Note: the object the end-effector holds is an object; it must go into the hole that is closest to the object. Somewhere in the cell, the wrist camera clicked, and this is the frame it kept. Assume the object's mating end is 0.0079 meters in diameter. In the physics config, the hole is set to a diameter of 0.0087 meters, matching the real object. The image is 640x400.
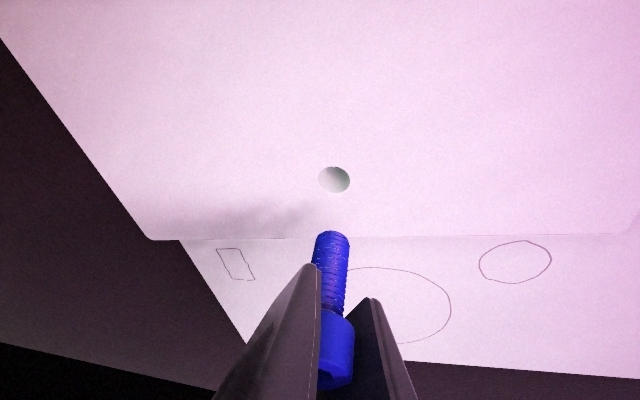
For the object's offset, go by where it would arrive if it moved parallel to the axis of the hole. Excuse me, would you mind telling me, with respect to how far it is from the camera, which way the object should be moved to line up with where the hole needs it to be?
Nearer the camera

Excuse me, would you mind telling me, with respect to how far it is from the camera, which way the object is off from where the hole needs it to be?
Too far from the camera

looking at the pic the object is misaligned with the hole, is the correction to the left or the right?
to the left

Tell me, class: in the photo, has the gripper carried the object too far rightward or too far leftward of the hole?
It has carried it too far rightward.
